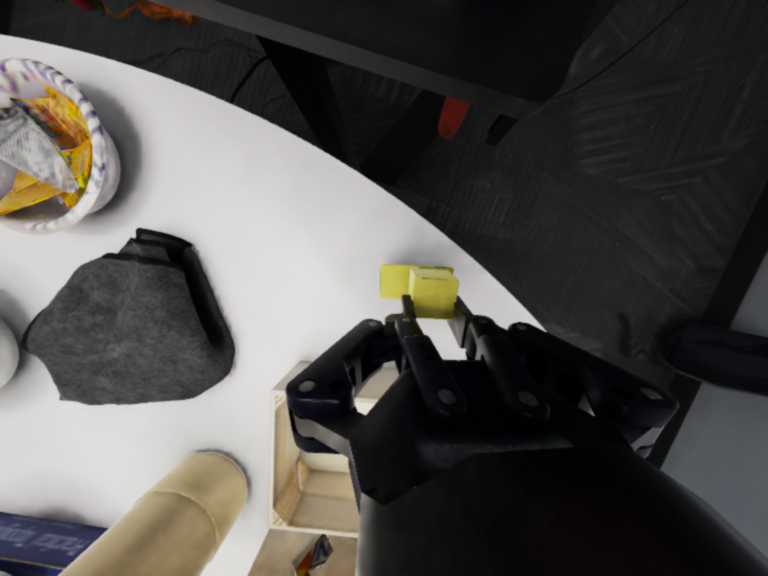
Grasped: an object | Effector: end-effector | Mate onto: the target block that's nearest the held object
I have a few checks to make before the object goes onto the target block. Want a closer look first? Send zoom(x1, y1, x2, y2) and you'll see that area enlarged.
zoom(340, 190, 520, 370)
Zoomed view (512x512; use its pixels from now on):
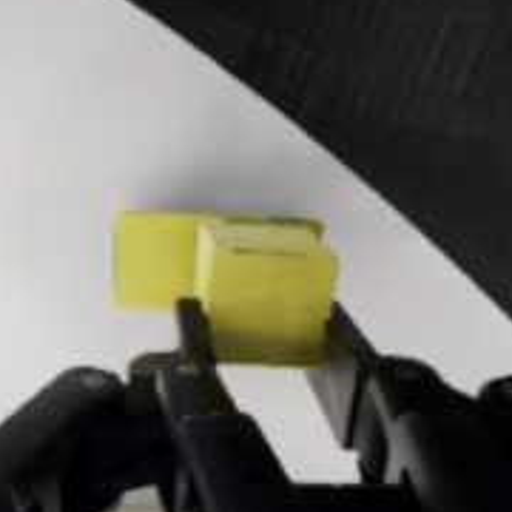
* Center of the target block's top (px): (216, 265)
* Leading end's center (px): (249, 276)
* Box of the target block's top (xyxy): [110, 209, 325, 320]
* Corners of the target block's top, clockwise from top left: (115, 209), (325, 220), (317, 320), (110, 309)
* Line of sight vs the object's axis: 21°
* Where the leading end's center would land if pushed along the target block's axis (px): (246, 274)
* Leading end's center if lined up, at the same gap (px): (218, 266)
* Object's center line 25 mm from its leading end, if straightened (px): (266, 285)
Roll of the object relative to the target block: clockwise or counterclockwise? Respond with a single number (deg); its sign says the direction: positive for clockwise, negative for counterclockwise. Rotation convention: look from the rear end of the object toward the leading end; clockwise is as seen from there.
0
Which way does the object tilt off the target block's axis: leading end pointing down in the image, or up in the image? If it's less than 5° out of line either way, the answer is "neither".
Up
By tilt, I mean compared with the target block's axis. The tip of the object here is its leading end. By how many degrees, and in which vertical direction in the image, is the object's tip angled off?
13° up
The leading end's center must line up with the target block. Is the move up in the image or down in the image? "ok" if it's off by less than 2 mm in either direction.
Up
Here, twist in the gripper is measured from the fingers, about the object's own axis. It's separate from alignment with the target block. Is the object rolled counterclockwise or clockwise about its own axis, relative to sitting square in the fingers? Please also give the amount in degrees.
Clockwise, 2°
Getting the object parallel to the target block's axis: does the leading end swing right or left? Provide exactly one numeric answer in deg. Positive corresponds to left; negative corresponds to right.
-1
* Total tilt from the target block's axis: 13°
